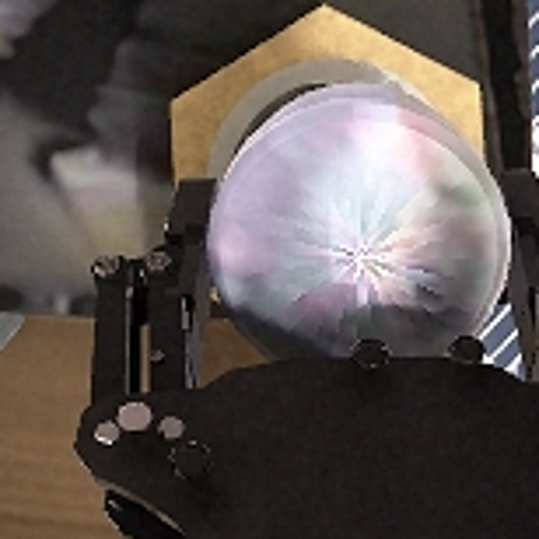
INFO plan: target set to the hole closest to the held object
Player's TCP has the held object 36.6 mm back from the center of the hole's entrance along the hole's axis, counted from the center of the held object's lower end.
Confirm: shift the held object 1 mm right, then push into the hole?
No. Tilt the held object's tail end 10 degrees right and 7 degrees toward the top of the picture, pivoting on its leading end. Then make that move, and push it straight in.
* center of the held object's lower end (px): [356, 199]
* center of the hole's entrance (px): [335, 185]
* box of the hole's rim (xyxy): [229, 80, 437, 287]
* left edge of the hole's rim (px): [228, 185]
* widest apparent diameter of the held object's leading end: 238 px
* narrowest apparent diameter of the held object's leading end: 226 px
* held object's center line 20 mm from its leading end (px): [357, 219]
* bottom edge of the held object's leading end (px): [356, 310]
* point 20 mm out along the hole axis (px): [347, 191]
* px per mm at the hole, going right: 3.4
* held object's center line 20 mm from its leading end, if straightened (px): [373, 209]
